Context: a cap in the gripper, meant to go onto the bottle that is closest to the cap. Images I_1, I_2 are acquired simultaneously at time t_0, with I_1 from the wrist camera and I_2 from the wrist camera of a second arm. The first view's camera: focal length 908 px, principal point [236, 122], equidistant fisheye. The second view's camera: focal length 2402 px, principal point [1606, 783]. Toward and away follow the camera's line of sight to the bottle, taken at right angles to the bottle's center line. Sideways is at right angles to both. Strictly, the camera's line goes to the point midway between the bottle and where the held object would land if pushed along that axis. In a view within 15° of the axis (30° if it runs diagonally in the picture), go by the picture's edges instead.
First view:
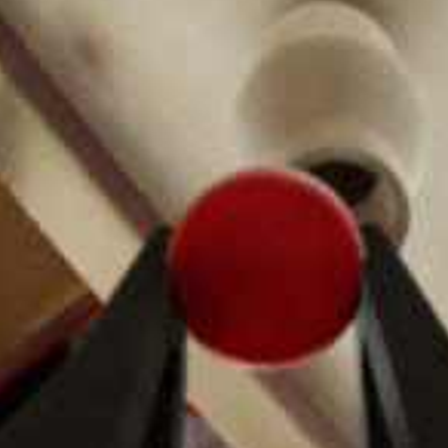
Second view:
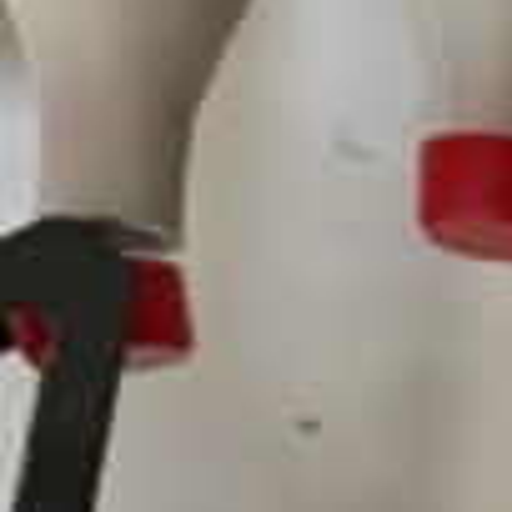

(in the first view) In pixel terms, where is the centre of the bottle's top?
[337, 217]

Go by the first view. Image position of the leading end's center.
[268, 257]

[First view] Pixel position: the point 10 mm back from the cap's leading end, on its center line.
[266, 268]

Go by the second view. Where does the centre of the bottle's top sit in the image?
[110, 235]

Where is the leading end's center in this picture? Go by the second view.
[95, 273]

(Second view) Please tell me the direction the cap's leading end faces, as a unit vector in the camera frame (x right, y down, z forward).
[-0.17, -0.98, -0.05]

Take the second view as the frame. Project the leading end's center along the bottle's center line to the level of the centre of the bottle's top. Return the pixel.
[98, 216]

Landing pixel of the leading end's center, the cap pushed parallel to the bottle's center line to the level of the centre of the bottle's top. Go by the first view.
[271, 234]

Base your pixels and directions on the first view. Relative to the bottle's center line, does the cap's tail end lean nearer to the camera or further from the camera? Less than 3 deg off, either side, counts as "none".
nearer

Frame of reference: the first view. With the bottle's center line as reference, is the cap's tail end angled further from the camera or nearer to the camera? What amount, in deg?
13 deg nearer

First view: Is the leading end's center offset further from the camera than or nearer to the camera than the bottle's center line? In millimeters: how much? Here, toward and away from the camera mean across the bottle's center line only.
2.9 mm further
